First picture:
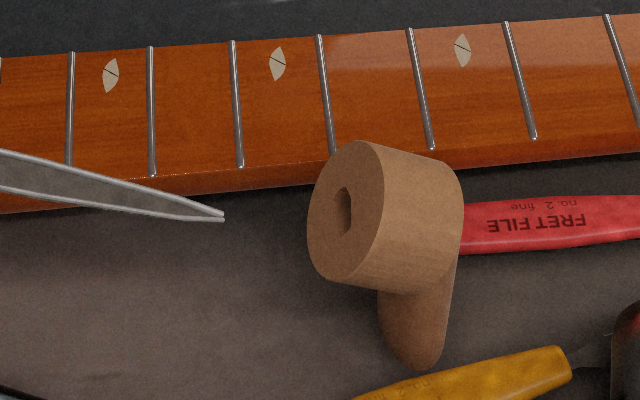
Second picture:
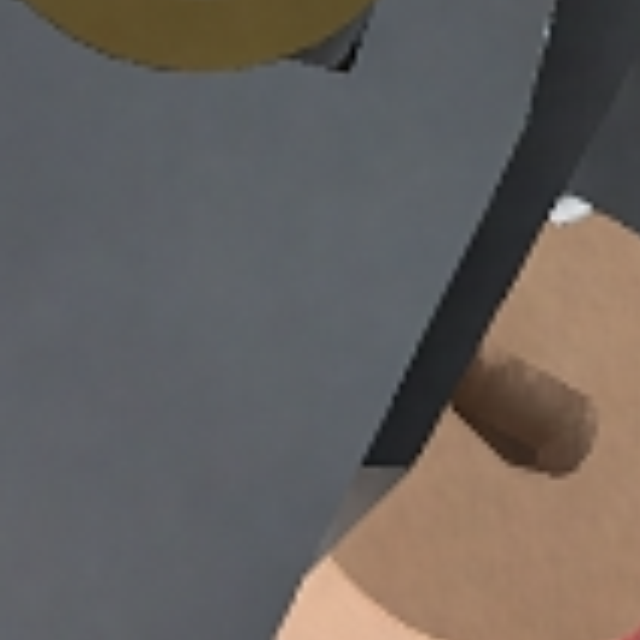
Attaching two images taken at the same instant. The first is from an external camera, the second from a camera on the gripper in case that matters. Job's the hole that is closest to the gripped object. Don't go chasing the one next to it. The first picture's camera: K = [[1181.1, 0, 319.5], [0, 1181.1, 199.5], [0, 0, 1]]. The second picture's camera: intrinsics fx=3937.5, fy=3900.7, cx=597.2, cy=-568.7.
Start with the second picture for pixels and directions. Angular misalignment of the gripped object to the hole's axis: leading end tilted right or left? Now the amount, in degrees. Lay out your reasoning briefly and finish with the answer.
Leading end at (552, 209)
10 mm back along its center line: (588, 172)
If it were straight, that would be at (598, 166)
The difference has a component of 10.0 px left
At about 15.82 px/mm, that's 10.0 / 15.82 = 0.6 mm
Its rear end leans asin(0.6 / 10) = 3° that way, so its leading end points right
So: right, 3°
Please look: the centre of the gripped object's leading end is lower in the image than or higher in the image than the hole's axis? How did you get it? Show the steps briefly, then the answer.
Leading end at (552, 209), hole at (514, 411)
Gap along the axis ≈ 32.1 mm
Pushed straight in, it lands at (423, 329)
Its miss has a component of 75.6 px up in the image
Scale that way ≈ 14.2 px/mm
Offset = 75.6 / 14.2 = 5.3 mm
So: higher
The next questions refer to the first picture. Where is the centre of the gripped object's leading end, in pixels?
(223, 217)
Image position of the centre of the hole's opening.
(343, 209)
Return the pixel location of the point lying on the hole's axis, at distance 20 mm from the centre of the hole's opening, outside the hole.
(270, 193)
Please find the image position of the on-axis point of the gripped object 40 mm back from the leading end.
(53, 179)
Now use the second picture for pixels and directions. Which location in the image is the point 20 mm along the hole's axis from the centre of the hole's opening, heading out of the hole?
(597, 345)
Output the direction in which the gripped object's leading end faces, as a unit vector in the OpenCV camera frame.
[-0.23, 0.41, 0.88]
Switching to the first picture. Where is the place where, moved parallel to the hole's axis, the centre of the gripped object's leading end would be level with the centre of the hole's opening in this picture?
(345, 243)
